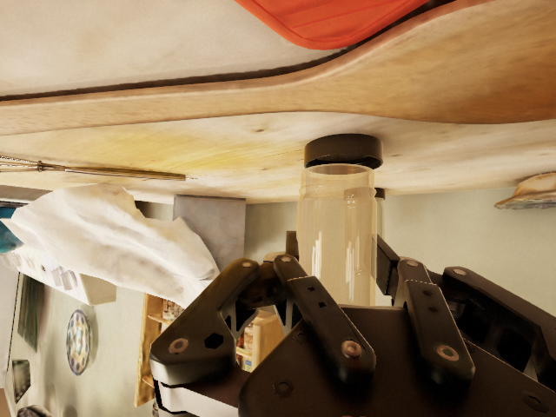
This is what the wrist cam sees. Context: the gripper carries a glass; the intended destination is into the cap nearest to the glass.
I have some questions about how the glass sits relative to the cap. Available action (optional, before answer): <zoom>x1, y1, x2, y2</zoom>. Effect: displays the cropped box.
<zoom>240, 100, 470, 330</zoom>
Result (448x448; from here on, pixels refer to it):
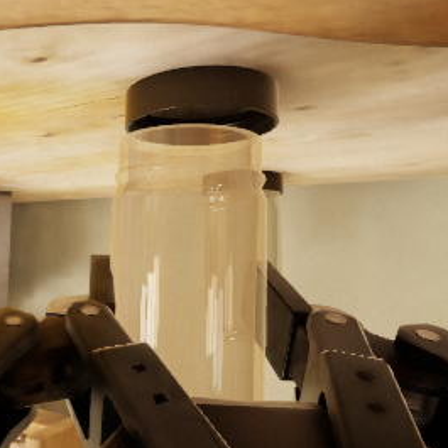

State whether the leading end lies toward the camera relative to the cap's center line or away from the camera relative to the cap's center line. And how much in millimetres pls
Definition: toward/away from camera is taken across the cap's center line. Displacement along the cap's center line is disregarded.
Toward, 4.5 mm
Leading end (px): (188, 143)
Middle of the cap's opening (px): (198, 128)
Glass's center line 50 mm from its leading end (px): (184, 298)
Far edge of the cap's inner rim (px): (198, 145)
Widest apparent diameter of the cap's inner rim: 146 px
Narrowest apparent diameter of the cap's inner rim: 38 px
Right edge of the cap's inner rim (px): (274, 125)
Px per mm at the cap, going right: 3.1
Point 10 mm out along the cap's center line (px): (198, 158)
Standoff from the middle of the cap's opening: 5.9 mm
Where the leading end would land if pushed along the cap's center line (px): (188, 125)
